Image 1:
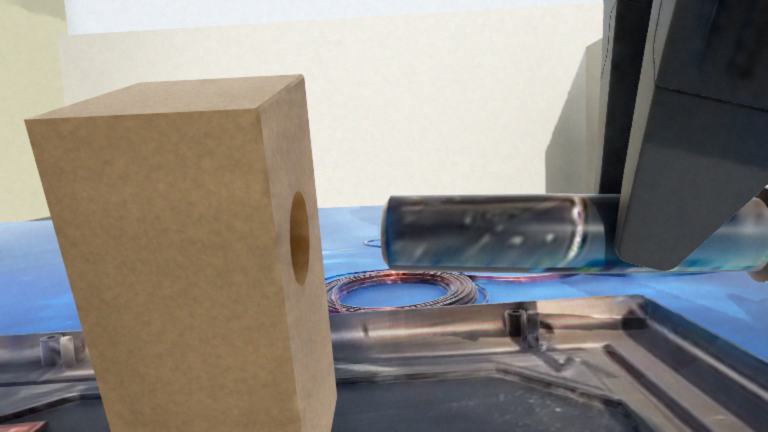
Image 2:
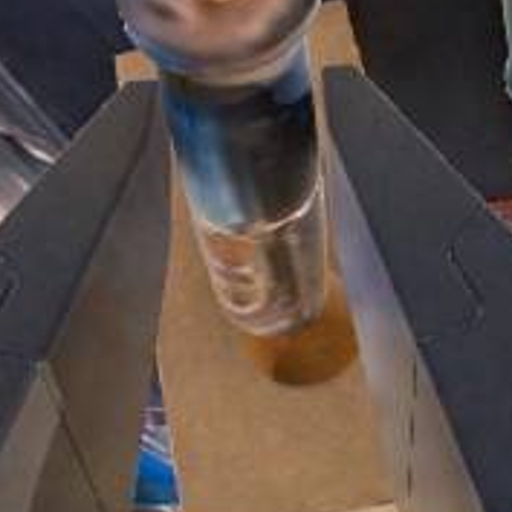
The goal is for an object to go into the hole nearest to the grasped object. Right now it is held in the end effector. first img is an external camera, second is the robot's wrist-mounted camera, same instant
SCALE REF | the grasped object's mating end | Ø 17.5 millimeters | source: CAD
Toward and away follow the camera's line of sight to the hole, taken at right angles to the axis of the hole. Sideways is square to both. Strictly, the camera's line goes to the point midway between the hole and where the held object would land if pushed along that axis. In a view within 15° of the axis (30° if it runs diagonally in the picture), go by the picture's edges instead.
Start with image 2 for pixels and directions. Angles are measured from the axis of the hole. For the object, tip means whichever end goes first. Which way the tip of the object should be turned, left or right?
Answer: It should be turned to the right.
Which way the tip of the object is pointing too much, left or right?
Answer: It points too much to the left.
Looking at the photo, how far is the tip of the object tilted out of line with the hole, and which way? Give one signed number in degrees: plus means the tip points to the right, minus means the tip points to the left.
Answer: -6°
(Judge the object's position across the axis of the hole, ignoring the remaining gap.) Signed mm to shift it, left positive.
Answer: -1.8 mm
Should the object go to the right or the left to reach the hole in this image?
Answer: The right
